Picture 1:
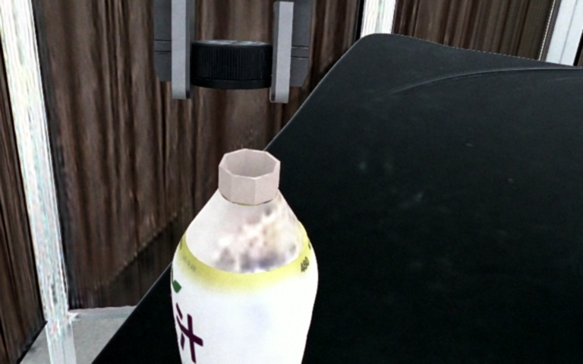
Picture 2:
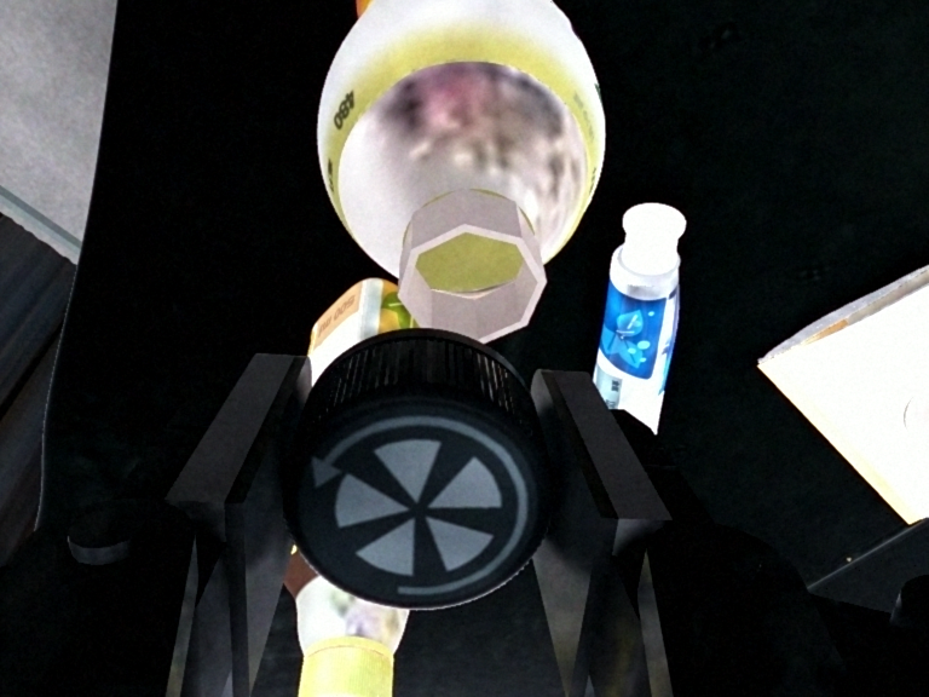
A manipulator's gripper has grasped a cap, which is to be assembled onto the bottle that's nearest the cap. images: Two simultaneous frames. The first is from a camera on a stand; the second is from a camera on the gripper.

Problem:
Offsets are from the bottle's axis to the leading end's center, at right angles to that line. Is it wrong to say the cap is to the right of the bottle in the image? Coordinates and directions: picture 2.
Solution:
Yes
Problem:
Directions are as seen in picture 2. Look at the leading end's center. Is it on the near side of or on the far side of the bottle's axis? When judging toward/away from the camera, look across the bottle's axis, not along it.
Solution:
near side
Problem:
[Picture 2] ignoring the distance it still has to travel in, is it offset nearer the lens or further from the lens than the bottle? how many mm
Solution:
nearer the lens, 1.0 mm
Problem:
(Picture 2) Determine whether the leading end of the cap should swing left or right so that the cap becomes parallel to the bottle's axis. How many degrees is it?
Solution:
right, 1°
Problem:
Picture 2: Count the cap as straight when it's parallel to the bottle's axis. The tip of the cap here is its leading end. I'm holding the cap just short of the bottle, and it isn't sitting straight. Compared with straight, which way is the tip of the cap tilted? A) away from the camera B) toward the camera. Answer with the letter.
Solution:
A
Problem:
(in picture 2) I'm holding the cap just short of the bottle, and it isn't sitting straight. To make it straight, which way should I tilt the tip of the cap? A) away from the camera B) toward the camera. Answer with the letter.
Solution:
B
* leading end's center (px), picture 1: (231, 84)
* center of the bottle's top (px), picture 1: (250, 163)
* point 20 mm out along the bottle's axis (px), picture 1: (251, 120)
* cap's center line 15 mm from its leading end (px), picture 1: (232, 45)
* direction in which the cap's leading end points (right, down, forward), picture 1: [-0.04, 0.97, 0.26]
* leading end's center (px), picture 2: (420, 436)
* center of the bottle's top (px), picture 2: (472, 289)
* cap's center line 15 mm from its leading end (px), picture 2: (418, 504)
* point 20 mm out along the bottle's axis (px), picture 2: (476, 365)
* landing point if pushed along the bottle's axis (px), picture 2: (425, 285)
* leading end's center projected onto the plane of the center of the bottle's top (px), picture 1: (230, 162)
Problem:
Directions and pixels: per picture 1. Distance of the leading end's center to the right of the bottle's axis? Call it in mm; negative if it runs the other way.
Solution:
-8.2
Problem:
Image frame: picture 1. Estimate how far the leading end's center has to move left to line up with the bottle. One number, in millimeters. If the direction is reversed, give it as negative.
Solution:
-8.2
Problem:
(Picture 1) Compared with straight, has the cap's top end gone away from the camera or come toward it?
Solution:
Away
